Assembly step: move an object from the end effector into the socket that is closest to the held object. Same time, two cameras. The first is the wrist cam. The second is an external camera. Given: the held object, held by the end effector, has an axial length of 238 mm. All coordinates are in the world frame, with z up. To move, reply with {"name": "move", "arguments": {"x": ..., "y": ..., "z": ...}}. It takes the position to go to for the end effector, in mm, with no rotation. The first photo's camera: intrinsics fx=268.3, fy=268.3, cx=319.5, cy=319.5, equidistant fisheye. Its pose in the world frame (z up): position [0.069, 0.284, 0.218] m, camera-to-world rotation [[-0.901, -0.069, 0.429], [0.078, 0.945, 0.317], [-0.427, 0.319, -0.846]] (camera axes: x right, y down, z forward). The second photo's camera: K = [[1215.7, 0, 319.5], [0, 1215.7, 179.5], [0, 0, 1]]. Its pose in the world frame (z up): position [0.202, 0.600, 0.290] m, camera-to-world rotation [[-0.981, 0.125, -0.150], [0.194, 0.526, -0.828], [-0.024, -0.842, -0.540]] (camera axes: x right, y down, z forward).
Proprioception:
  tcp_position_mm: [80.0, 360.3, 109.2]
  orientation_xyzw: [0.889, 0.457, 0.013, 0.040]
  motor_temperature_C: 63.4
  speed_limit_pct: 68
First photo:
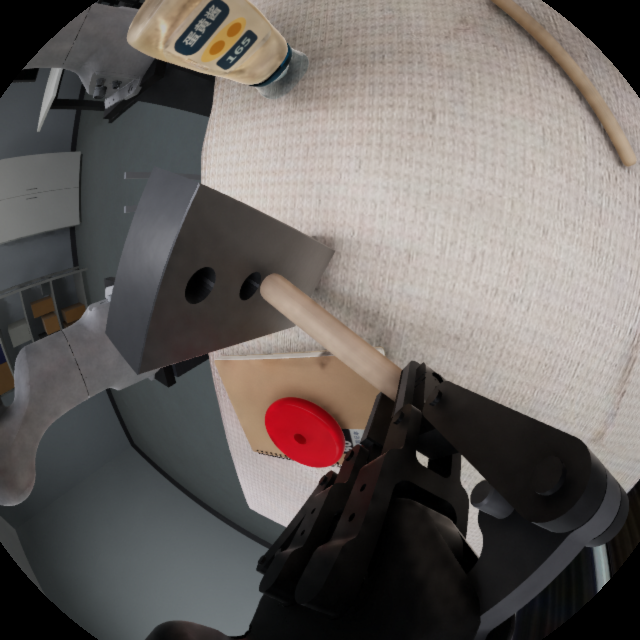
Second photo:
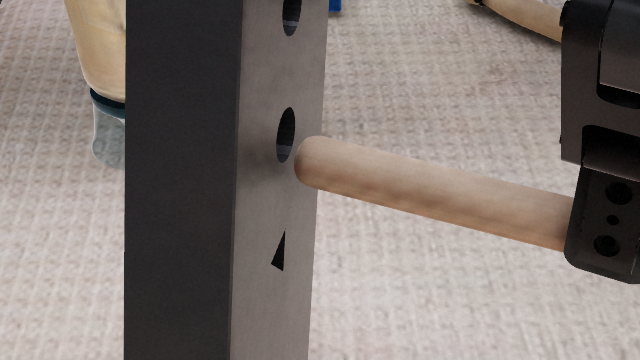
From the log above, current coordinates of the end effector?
[80.0, 360.3, 109.2]
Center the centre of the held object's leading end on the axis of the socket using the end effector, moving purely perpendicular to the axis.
{"name": "move", "arguments": {"x": 81.1, "y": 362.4, "z": 117.5}}
